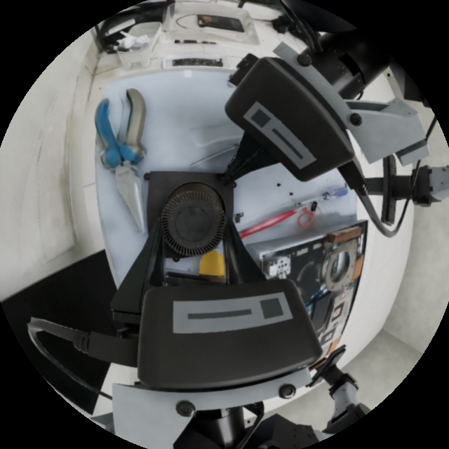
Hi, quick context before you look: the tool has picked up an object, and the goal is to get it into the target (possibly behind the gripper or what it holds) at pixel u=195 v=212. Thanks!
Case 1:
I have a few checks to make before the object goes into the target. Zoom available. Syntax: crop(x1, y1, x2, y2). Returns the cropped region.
crop(110, 130, 270, 290)
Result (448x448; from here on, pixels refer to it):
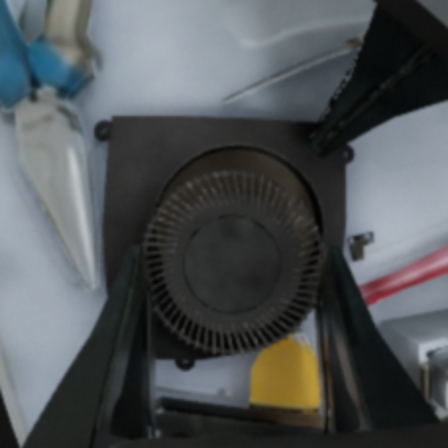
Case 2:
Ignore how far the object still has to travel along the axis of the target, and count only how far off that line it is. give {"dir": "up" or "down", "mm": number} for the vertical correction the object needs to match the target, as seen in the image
{"dir": "up", "mm": 9.1}
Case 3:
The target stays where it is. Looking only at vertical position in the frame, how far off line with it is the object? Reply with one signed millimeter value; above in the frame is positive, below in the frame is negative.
-9.1 mm
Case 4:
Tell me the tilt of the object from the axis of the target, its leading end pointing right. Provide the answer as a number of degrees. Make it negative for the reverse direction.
6
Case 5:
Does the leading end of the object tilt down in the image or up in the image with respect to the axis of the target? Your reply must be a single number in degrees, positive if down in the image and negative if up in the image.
3
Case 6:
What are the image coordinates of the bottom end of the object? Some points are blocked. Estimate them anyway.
(232, 263)
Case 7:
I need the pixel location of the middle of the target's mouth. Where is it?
(239, 232)
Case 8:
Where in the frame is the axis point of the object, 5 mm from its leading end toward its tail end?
(231, 265)
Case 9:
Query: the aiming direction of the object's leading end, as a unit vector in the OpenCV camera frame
[-0.15, -0.09, 0.98]
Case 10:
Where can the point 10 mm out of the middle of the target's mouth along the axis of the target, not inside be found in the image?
(242, 234)
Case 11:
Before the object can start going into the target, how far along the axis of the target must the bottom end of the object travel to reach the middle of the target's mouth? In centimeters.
Can't tell exactly from nearly end-on: probably 0.80 to 2.50 cm. A look from the side would help.
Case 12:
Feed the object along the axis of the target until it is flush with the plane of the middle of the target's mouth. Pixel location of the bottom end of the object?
(229, 258)
